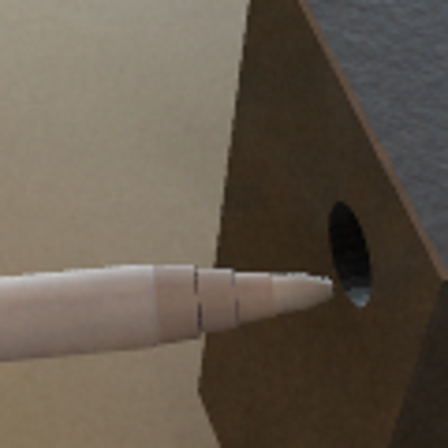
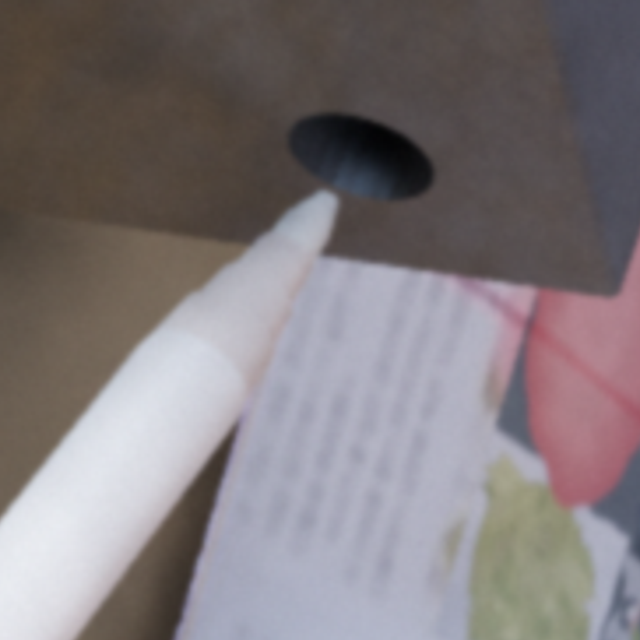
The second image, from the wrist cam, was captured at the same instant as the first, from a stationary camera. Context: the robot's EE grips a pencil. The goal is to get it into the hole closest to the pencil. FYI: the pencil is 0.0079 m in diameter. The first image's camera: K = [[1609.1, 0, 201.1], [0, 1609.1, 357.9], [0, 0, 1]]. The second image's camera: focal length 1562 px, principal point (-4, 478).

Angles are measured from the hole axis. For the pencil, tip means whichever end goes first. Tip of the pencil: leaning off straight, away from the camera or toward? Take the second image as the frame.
Away
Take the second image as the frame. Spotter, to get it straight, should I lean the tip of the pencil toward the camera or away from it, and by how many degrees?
Toward the camera, 10°
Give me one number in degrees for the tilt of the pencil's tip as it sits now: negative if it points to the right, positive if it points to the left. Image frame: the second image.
-13°
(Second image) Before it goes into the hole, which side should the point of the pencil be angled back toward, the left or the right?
It should be angled back toward the left.
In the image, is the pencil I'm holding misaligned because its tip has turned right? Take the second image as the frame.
Yes
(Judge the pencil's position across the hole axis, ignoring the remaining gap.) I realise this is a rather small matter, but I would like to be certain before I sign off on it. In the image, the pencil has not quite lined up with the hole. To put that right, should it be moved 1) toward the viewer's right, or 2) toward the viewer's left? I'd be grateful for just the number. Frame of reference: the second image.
1
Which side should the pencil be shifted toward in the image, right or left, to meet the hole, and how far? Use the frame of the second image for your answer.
Right, 1 mm
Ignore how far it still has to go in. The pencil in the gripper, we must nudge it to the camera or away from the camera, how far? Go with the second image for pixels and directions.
To the camera, 3 mm.
